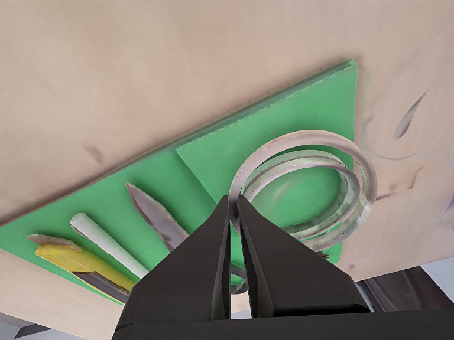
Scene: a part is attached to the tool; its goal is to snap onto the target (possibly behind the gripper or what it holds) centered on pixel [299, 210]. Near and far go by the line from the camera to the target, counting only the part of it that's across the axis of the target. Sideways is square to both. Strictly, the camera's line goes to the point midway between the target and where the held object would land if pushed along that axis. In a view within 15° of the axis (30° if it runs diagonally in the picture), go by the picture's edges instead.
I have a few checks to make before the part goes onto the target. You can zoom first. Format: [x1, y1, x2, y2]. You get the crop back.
[120, 0, 390, 270]
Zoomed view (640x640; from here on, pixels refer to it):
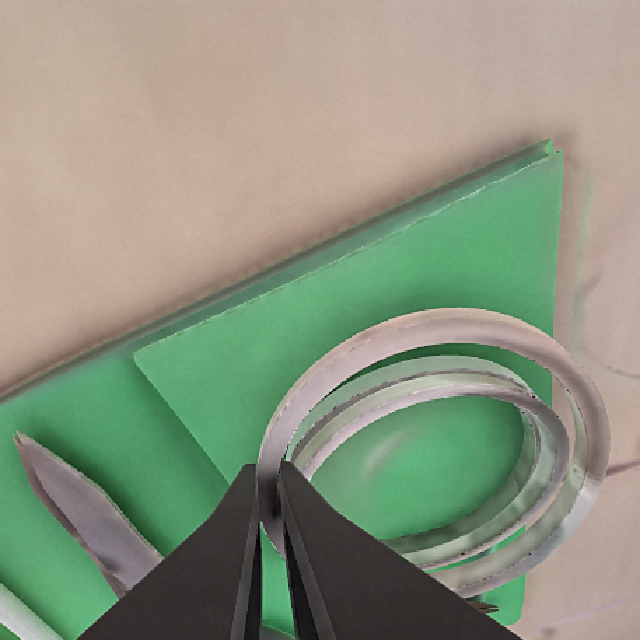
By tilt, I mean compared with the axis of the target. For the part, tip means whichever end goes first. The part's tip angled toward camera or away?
away
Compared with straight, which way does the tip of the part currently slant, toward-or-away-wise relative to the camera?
Away from the camera
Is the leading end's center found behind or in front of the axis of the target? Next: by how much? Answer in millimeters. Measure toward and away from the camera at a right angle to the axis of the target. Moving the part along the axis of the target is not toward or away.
in front, 22.7 mm
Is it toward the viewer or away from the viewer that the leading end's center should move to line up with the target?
away
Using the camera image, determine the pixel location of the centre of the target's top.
x=424, y=499
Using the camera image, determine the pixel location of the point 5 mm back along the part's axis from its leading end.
x=432, y=485
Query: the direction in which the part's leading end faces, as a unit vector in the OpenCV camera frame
[-0.03, -0.46, 0.89]
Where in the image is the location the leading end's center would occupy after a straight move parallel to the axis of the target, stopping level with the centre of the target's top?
x=411, y=448
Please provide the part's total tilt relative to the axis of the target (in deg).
9 degrees
